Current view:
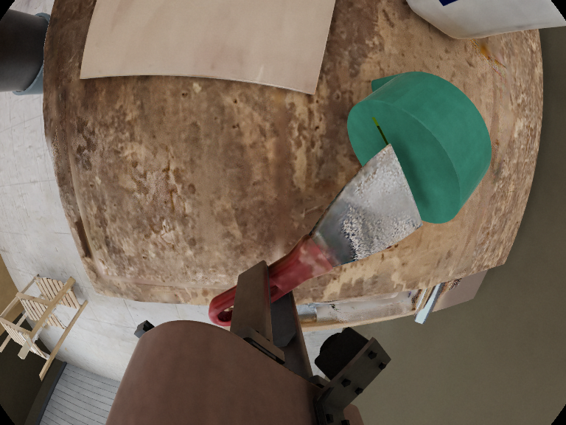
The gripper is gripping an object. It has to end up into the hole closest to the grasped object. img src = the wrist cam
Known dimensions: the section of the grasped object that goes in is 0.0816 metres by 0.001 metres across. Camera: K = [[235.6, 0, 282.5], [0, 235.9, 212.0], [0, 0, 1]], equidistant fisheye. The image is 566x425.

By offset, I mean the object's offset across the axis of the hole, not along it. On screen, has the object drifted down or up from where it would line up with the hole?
Down
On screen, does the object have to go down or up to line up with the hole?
Up
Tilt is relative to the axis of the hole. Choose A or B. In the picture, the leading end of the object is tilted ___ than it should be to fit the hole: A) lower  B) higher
A
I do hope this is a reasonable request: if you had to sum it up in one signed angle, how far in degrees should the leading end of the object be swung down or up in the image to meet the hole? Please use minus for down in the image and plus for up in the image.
+7°
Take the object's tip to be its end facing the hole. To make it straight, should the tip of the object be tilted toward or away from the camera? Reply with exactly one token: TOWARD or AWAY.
AWAY
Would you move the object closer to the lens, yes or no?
No
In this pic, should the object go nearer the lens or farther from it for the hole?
Farther
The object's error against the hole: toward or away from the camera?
Toward
